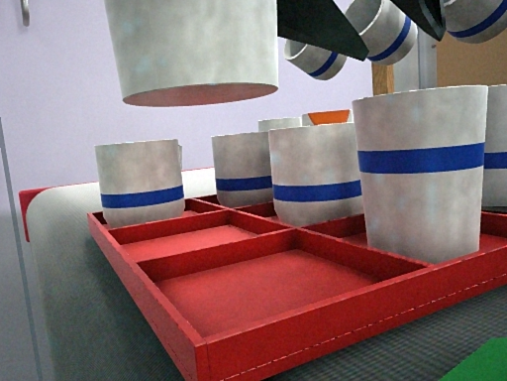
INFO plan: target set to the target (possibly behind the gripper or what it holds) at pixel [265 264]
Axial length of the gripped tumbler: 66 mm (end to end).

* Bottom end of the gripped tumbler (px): (202, 97)
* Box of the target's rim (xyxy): [134, 228, 428, 338]
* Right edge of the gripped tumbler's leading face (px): (278, 90)
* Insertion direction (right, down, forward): [0.08, 0.99, 0.13]
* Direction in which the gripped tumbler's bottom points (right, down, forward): [0.09, 0.99, 0.11]
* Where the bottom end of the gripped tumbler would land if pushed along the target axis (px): (220, 287)

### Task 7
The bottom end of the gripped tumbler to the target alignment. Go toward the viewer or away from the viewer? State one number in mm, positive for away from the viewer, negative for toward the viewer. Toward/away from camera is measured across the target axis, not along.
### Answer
18.8

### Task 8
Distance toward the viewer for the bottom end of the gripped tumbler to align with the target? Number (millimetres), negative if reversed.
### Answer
-18.8

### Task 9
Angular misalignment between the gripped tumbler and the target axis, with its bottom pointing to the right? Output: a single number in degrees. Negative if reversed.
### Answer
0

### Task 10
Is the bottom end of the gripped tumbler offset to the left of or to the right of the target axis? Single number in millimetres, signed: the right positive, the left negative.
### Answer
-15.0

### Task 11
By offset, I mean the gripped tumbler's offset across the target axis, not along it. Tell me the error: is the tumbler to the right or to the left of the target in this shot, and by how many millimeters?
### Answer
To the left, 15.0 millimeters
